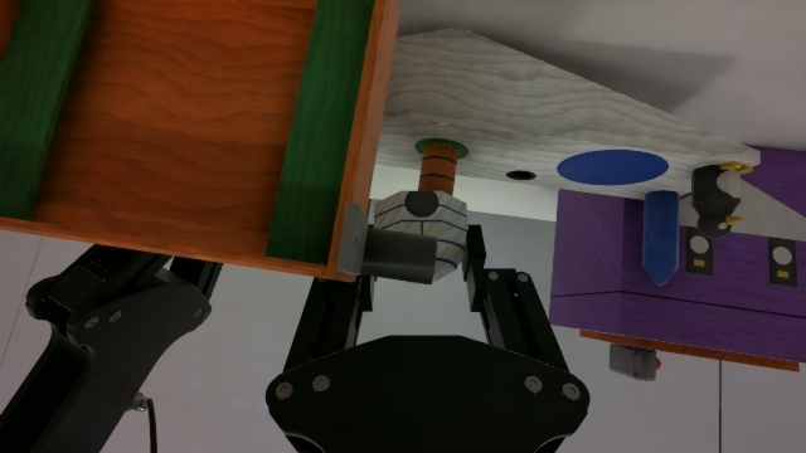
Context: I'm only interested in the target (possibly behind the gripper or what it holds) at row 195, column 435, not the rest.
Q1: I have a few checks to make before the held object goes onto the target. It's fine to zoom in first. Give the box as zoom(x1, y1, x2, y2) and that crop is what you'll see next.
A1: zoom(370, 120, 510, 260)
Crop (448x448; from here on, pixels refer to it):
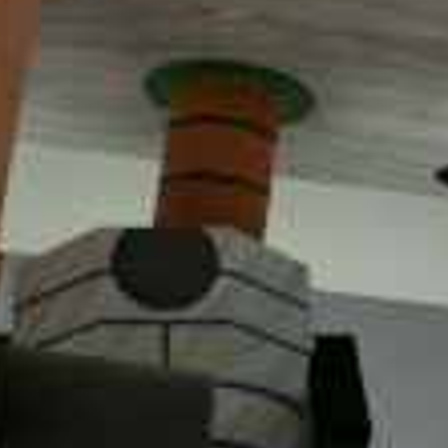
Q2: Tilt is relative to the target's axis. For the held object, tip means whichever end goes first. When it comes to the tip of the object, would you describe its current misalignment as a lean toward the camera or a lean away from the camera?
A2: Away
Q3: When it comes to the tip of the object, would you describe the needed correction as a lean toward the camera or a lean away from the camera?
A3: Toward
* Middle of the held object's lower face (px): x=159, y=289
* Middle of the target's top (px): x=207, y=240
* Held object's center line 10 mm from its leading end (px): x=160, y=358
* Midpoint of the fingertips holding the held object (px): x=160, y=379
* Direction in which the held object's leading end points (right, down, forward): [0.00, -0.93, 0.38]
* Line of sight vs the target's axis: 74°
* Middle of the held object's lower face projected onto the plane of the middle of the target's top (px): x=167, y=236
